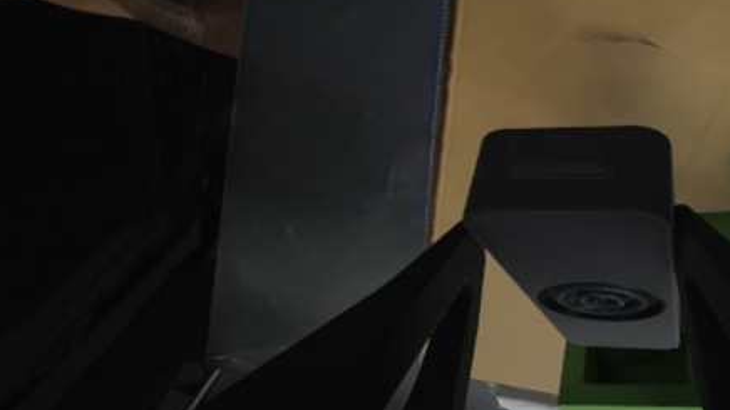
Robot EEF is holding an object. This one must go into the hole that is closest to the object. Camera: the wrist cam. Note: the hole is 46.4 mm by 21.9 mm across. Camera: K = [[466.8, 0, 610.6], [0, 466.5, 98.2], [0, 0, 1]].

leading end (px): (625, 321)
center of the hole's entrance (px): (635, 357)
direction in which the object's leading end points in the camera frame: [0.13, 0.61, 0.78]
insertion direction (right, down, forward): [0.16, 0.78, 0.61]
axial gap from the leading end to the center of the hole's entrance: 30.0 mm
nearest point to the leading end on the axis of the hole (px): (625, 325)
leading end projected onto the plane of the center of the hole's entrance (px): (634, 353)
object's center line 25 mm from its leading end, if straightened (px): (616, 289)
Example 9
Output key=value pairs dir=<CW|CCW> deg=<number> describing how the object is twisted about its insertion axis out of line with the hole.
dir=CW deg=1.7
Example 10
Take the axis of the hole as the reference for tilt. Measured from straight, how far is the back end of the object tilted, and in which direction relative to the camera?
13.7°, toward the camera
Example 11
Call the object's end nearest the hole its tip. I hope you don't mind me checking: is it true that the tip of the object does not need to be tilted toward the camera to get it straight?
No
